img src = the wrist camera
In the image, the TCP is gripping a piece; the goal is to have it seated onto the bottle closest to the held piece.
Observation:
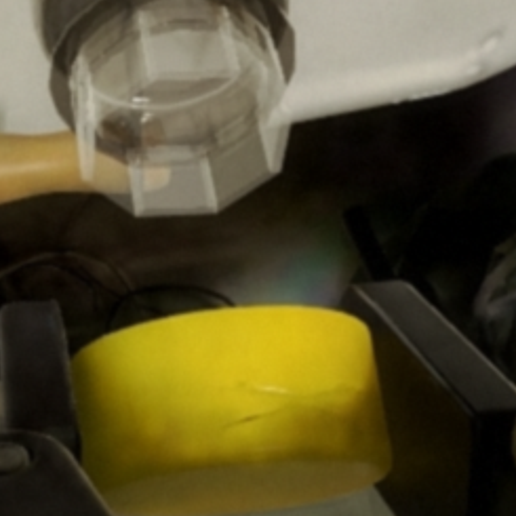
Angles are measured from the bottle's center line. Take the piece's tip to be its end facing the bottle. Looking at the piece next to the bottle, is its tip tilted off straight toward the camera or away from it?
Its tip is tilted off toward the camera.
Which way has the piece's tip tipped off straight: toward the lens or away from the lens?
Toward the lens, by 20.1°.
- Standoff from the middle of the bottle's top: 36 mm
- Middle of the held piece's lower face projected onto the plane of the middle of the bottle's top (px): [178, 136]
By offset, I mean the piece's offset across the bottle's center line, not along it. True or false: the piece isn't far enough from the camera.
True
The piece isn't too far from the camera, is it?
No, it isn't.
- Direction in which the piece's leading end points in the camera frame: [-0.06, -0.93, 0.36]
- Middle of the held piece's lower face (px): [215, 352]
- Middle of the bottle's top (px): [185, 147]
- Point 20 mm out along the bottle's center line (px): [205, 261]
